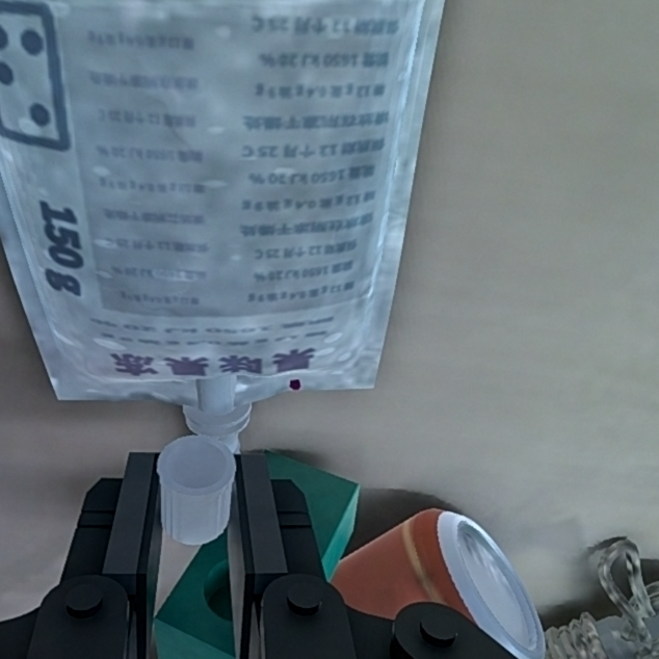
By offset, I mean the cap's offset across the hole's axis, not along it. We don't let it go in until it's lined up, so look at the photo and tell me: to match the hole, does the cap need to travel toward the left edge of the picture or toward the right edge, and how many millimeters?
Toward the right edge, 9.1 mm

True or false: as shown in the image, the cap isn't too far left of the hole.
False

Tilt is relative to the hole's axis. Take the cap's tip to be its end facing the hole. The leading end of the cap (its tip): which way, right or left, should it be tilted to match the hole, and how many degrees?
Right, 3.7°

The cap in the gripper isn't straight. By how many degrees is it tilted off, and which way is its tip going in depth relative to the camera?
1.6°, tip away from the camera

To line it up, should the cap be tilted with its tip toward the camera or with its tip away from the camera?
Tilt it 1.6° with its tip toward the camera.
